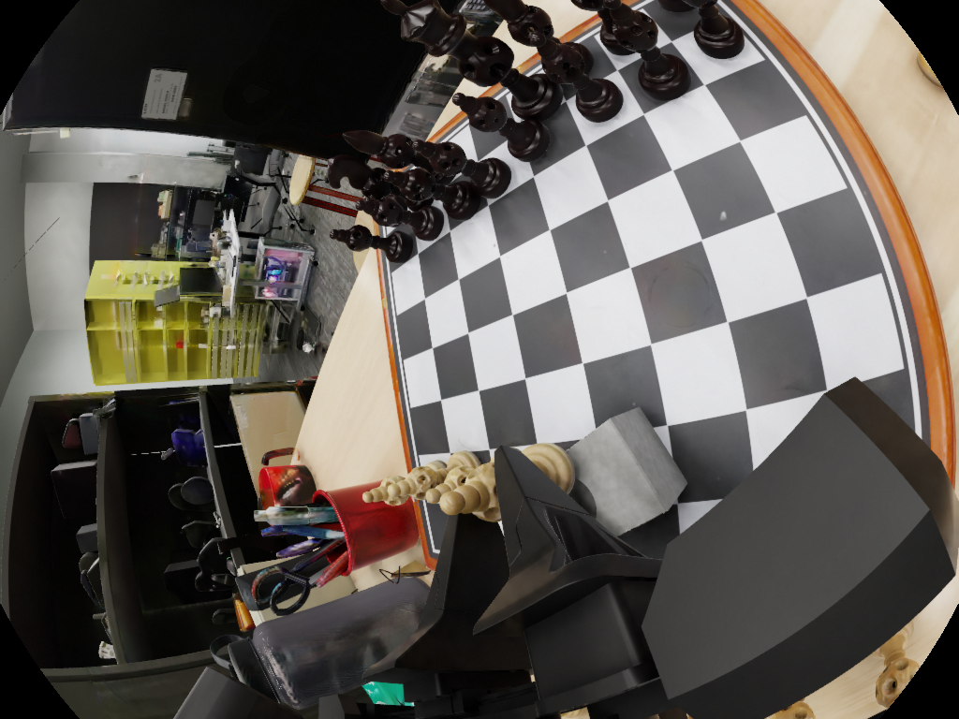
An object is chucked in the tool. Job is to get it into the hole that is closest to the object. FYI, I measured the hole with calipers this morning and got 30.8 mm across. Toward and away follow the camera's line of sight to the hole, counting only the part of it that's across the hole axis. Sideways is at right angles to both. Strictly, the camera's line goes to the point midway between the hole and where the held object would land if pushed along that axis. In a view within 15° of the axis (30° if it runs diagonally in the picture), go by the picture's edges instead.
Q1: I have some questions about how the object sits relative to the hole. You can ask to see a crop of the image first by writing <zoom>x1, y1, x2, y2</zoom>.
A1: <zoom>380, 330, 650, 600</zoom>
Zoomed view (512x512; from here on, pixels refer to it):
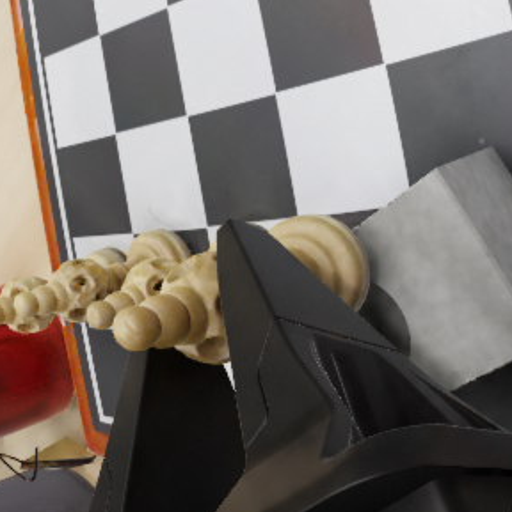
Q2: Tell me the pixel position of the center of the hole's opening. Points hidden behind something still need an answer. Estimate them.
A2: x=353, y=335
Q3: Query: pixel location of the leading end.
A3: x=319, y=270
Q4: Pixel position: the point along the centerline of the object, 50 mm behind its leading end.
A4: x=189, y=317
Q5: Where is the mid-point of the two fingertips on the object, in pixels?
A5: x=203, y=274
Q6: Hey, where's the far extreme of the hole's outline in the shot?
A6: x=310, y=357
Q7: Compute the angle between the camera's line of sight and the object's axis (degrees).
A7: 29.5°
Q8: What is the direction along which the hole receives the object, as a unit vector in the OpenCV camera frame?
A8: [0.69, -0.02, 0.72]
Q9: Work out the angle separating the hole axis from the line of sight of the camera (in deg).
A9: 37.4°
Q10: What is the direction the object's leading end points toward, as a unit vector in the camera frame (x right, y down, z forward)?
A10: [0.62, 0.08, 0.78]
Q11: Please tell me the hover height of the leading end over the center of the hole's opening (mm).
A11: 3.7 mm
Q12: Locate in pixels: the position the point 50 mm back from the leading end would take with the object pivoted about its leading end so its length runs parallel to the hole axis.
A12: x=168, y=334
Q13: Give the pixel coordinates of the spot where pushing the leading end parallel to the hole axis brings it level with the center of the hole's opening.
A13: x=328, y=266
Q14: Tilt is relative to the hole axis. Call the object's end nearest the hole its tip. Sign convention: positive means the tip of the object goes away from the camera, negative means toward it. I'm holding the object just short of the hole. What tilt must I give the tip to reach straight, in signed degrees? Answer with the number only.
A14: -7.9
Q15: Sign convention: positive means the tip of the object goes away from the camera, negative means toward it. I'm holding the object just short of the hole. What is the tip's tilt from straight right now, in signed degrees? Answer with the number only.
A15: 7.9
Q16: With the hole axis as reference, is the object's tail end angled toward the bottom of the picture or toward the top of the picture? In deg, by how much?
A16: up, 1.0°
